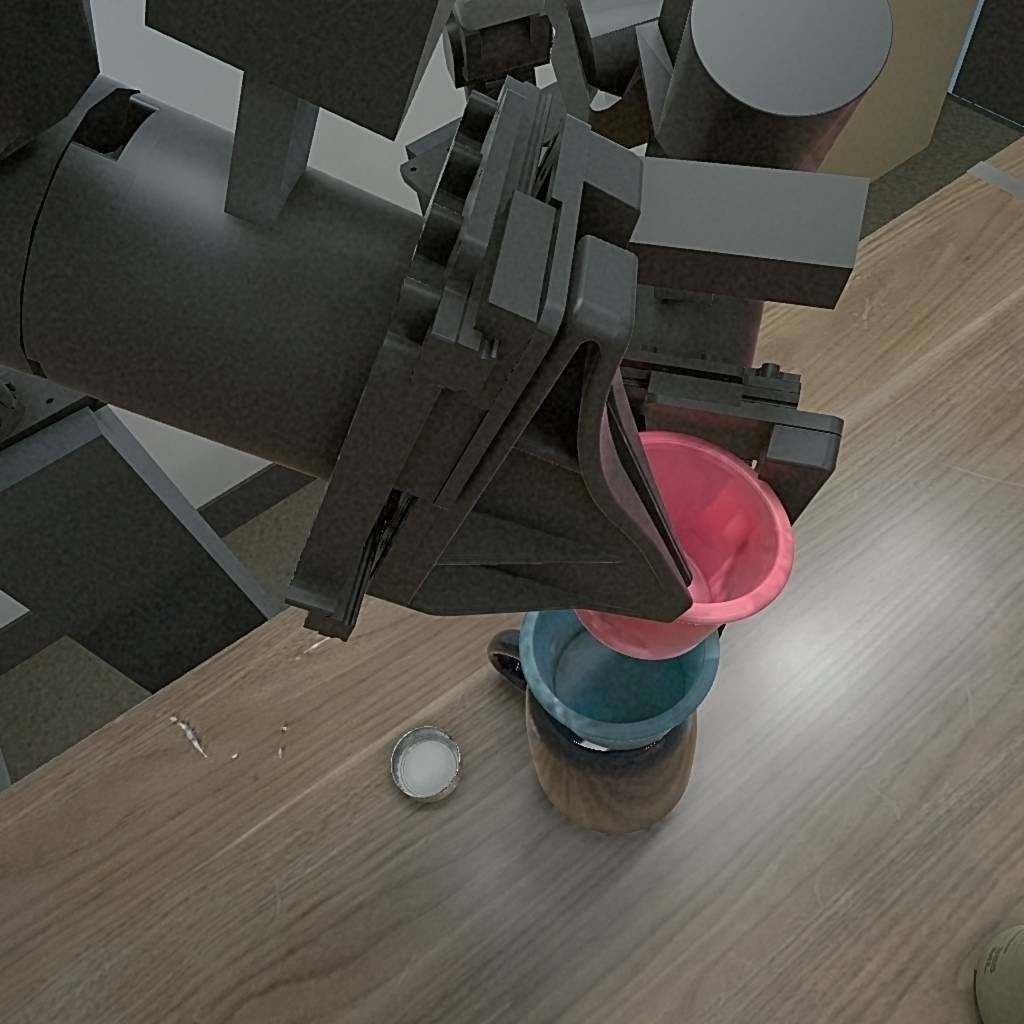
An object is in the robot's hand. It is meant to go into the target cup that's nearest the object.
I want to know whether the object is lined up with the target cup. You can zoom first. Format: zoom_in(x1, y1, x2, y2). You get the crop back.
zoom_in(470, 420, 850, 800)
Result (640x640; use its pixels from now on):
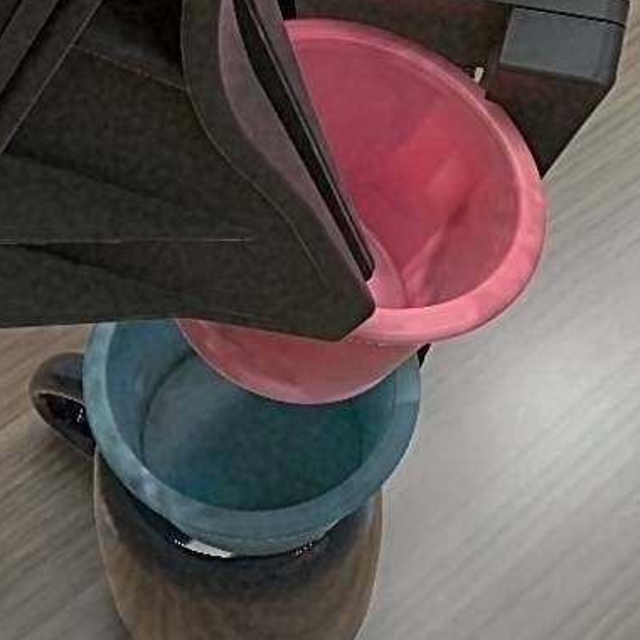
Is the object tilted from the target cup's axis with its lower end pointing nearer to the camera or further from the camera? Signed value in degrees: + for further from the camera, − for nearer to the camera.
-5
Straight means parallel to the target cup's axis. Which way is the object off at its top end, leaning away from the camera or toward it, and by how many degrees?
Away from the camera, 5°
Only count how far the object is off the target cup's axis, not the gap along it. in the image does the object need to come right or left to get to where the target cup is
left
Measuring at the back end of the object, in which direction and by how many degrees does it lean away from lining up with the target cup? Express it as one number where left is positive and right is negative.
-16°
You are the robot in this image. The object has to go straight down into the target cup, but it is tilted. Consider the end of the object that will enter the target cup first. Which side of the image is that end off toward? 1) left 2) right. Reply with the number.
1
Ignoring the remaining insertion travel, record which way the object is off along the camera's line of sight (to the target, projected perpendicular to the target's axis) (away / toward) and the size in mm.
Away, 5.2 mm
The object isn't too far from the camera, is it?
Yes, it is.
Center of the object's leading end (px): (286, 289)
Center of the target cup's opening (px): (248, 370)
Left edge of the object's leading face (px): (162, 268)
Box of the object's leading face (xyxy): [162, 184, 407, 406]
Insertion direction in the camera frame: [0.12, 0.53, 0.84]
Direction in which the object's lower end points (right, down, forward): [-0.17, 0.58, 0.80]
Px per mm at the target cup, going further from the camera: 4.1
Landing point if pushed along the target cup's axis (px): (284, 350)
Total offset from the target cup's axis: 9.5 mm
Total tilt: 17 degrees
